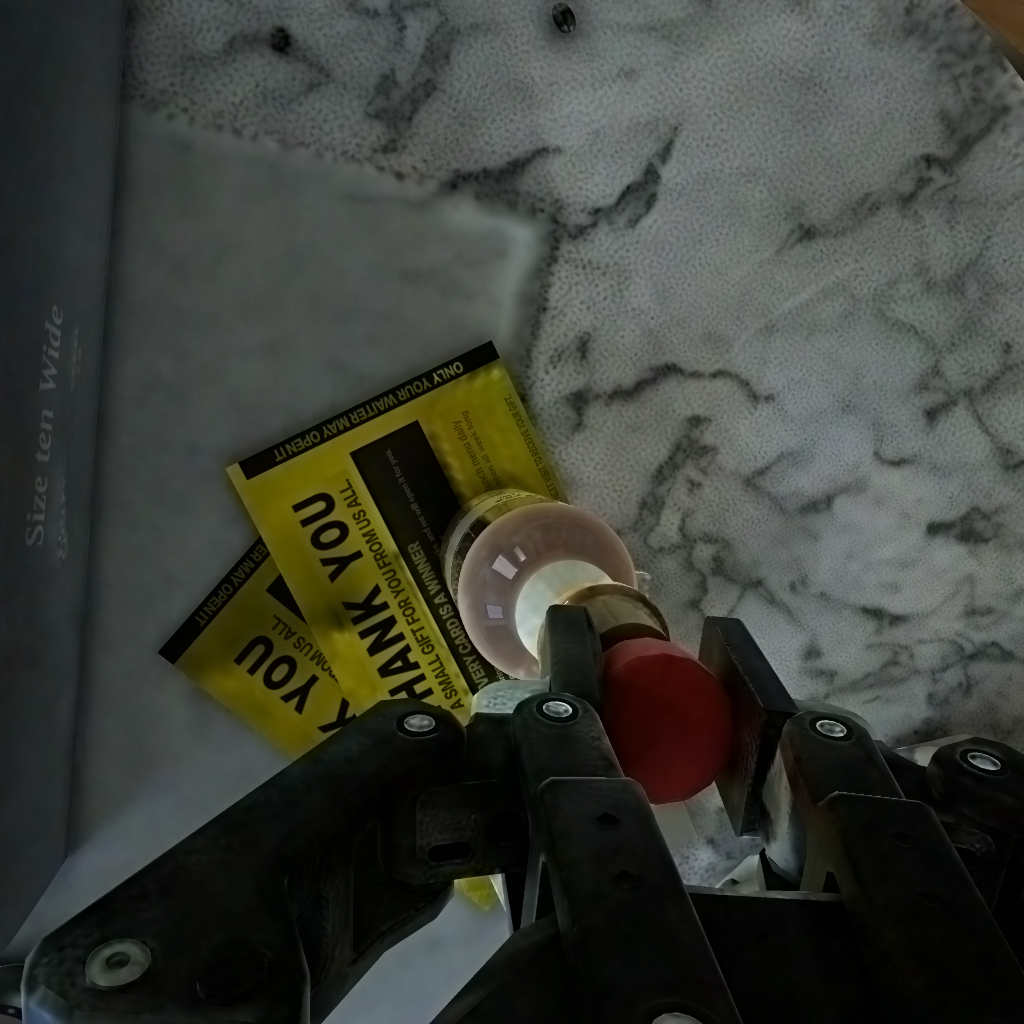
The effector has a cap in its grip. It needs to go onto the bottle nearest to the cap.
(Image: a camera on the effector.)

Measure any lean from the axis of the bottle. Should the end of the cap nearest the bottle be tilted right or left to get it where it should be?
left
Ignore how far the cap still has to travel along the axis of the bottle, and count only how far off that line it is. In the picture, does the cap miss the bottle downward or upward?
It misses downward in the picture.
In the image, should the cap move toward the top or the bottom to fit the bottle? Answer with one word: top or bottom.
top
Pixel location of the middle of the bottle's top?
(630, 673)
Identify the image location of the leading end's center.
(644, 705)
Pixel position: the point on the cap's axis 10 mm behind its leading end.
(655, 722)
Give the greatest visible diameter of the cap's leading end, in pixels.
136
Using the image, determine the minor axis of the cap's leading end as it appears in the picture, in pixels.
132
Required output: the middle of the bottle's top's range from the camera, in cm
16.8 cm
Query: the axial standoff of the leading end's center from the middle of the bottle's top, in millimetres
5.1
